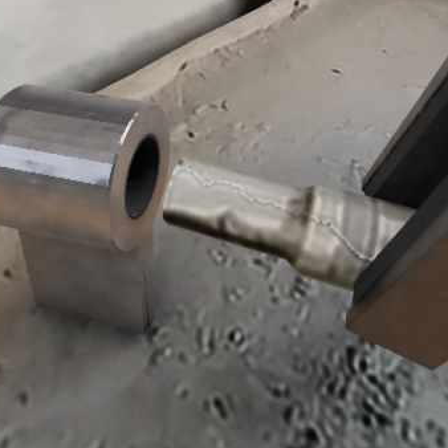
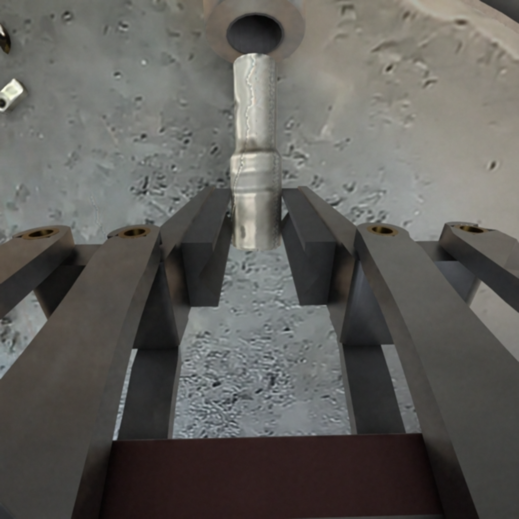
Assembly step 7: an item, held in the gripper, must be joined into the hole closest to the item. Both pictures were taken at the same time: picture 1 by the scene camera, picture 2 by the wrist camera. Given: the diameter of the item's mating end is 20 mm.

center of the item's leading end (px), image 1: (175, 188)
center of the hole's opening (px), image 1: (143, 176)
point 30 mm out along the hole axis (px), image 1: (254, 196)
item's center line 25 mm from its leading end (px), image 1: (267, 215)
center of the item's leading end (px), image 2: (255, 64)
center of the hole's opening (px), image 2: (255, 36)
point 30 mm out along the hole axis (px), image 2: (257, 117)
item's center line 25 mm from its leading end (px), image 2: (256, 131)
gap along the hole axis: 9 mm
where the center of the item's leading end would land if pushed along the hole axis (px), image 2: (254, 40)
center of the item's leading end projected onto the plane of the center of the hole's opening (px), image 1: (144, 183)

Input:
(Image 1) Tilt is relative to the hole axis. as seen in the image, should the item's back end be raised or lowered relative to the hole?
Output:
it should be raised.

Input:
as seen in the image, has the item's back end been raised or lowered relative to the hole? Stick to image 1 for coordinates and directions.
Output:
it's been lowered.

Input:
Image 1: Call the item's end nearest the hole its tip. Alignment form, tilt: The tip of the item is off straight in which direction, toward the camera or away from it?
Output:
The tip is off straight by 5° toward the camera.

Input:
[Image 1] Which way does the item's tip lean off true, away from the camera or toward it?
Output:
Toward

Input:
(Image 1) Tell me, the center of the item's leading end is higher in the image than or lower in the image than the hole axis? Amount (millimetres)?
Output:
2 mm lower

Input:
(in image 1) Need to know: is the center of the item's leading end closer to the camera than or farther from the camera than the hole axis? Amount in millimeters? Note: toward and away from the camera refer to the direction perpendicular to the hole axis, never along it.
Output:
2 mm farther

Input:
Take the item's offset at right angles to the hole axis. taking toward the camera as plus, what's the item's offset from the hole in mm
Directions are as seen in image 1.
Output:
-2 mm
